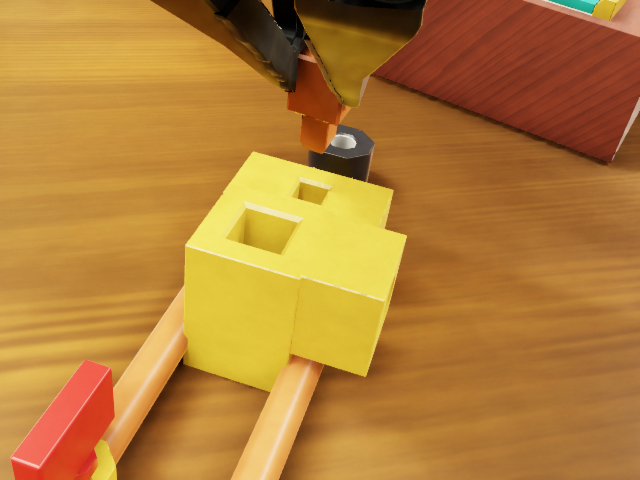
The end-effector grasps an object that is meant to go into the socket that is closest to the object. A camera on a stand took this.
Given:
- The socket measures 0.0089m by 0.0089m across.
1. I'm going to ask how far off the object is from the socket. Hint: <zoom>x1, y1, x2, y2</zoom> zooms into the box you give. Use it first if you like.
<zoom>230, 20, 420, 210</zoom>
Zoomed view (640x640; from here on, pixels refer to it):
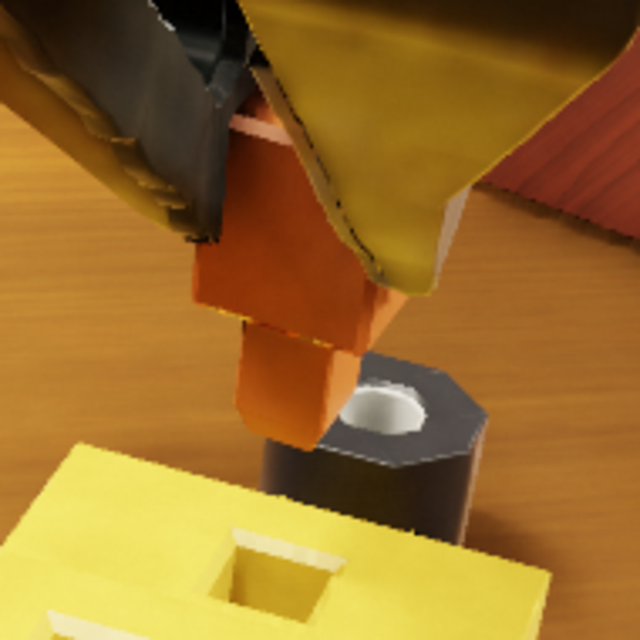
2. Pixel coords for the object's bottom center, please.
(291, 426)
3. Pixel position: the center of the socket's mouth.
(271, 575)
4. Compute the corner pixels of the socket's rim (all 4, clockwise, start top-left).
(234, 531), (341, 561), (309, 621), (199, 590)
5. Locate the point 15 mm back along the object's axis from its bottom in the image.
(312, 270)
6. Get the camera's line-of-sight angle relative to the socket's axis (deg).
55.4
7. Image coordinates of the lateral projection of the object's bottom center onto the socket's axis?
(288, 462)
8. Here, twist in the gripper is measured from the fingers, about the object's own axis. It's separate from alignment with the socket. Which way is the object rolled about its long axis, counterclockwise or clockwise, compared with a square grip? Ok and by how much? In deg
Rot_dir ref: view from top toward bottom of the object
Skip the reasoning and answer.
3.7 degrees clockwise
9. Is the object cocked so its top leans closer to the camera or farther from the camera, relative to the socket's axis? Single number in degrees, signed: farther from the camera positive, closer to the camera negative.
-2.8
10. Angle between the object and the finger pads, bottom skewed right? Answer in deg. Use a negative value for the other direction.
-0.4
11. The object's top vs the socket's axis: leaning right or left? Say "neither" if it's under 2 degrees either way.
neither
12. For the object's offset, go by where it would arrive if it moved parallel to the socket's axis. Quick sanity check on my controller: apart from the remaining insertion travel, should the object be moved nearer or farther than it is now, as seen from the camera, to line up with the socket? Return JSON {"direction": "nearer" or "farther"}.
{"direction": "nearer"}
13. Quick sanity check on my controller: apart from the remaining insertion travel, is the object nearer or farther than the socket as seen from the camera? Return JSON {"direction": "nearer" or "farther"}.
{"direction": "farther"}
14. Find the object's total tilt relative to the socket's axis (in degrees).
2.9
